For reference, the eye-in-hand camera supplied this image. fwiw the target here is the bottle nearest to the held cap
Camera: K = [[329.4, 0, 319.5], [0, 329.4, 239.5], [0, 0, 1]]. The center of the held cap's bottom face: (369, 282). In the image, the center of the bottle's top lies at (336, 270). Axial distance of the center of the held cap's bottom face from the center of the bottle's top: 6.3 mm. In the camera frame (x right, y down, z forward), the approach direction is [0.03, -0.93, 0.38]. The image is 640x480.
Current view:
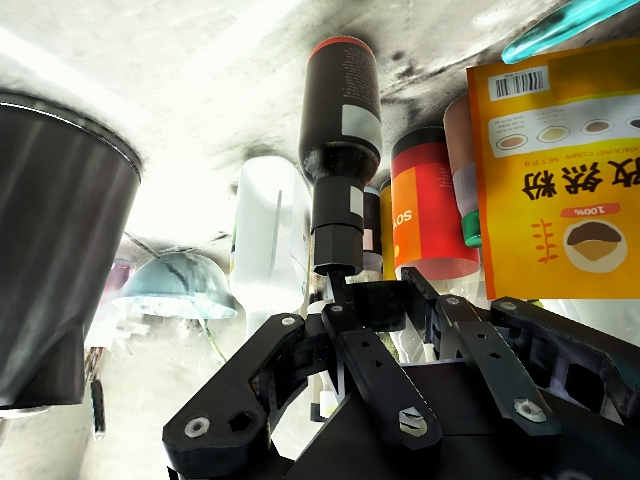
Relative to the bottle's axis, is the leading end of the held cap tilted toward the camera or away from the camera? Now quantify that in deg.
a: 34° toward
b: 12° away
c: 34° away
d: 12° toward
d
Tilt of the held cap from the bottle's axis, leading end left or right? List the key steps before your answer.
Leading end at (369, 282)
20 mm back along its center line: (373, 322)
If it were straight, that would be at (371, 321)
The difference has a component of 3.3 px right
At about 1.99 px/mm, that's 3.3 / 1.99 = 1.7 mm
Its tail end leans asin(1.7 / 20) = 5° that way, so its leading end points left
Final answer: Left
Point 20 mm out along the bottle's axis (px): (336, 308)
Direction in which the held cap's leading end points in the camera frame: [-0.08, -0.98, 0.18]
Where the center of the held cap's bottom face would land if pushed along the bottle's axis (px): (369, 271)
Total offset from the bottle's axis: 17.6 mm
